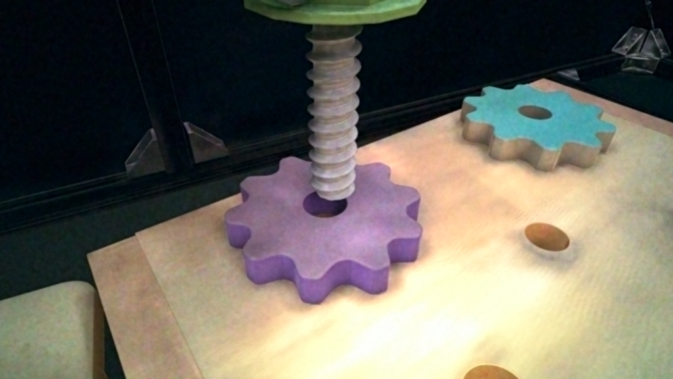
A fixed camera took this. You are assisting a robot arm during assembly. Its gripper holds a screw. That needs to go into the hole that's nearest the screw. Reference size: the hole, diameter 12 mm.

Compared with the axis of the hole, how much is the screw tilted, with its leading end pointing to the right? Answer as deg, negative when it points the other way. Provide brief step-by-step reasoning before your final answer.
Leading end at [334, 188]
30 mm back along its center line: [335, 77]
If it were straight, that would be at [333, 77]
The difference has a component of 2.1 px to the right
At about 4.61 px/mm, that's 2.1 / 4.61 = 0.5 mm
Its top leans asin(0.5 / 30) = 1° that way, so its leading end points to the left
Answer: -1
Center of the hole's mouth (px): [325, 202]
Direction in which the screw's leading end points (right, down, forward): [-0.01, 0.80, 0.60]
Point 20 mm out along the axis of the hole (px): [323, 138]
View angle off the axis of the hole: 52 degrees
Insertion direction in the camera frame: [0.00, 0.80, 0.60]
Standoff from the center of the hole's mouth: 5.8 mm
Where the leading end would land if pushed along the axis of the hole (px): [334, 205]
